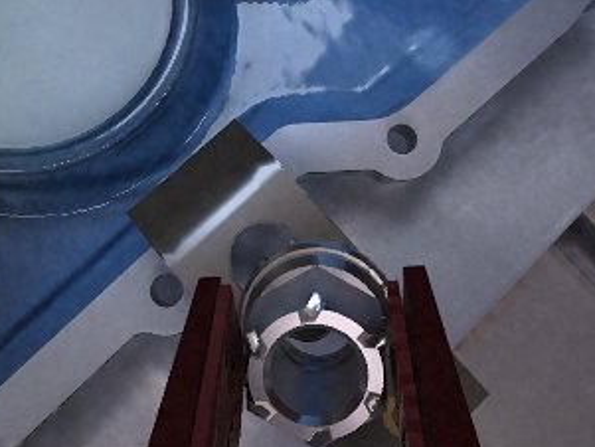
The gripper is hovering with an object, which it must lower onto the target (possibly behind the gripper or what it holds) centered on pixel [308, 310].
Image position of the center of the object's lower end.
(318, 318)
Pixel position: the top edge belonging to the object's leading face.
(317, 239)
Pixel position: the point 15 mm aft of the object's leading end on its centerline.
(316, 349)
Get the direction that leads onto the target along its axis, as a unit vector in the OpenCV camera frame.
[-0.06, 0.20, 0.98]
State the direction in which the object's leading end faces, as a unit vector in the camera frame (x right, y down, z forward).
[0.05, -0.07, 1.00]
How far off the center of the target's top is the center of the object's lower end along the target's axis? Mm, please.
Unclear from nearly end-on: about 16 to 33 mm. A side view would settle it.
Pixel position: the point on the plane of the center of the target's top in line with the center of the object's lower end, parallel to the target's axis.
(309, 309)
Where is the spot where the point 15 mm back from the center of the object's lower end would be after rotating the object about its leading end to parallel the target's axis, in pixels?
(326, 326)
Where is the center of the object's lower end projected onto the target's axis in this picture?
(317, 319)
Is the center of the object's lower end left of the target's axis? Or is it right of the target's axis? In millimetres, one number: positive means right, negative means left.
0.1
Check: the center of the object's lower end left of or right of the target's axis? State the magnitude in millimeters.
0.1 mm right
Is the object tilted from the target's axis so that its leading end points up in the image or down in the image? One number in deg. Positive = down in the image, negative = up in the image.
-15.9
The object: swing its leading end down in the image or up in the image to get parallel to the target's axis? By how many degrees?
15.9 degrees down
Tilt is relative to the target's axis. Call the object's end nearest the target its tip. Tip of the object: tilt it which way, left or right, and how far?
6.6° to the left
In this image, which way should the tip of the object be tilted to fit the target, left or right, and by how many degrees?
Left, 6.6 degrees
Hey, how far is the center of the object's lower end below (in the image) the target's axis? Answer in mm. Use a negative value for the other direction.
-0.1
